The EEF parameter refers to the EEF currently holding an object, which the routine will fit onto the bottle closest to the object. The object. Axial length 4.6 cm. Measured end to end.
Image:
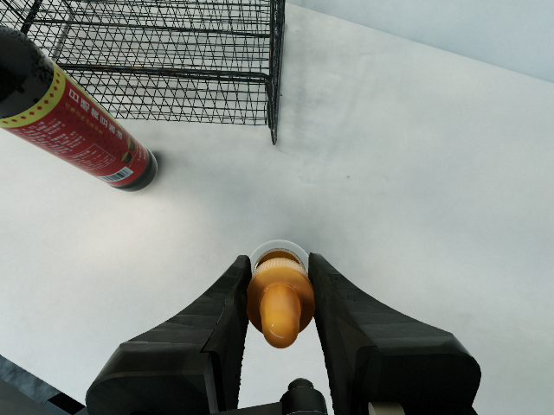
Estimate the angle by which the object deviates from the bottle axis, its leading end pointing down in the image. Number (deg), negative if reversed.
-14

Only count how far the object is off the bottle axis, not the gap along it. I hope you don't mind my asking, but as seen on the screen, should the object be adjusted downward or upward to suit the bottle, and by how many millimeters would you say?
Upward, 6.6 mm

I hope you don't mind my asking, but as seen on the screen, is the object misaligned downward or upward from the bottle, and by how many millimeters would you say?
Downward, 6.6 mm

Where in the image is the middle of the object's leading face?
(280, 288)

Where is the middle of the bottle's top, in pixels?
(279, 274)

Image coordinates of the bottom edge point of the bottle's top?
(279, 300)

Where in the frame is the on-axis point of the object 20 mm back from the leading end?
(280, 303)

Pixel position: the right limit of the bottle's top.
(303, 274)

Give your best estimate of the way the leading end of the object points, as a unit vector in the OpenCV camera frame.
[0.01, 0.04, 1.00]

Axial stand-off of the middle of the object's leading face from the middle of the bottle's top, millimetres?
Unclear when looking along the axis: probably 3 to 17 mm. A look from the side would settle it.

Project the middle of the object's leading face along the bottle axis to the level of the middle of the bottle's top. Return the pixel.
(280, 288)
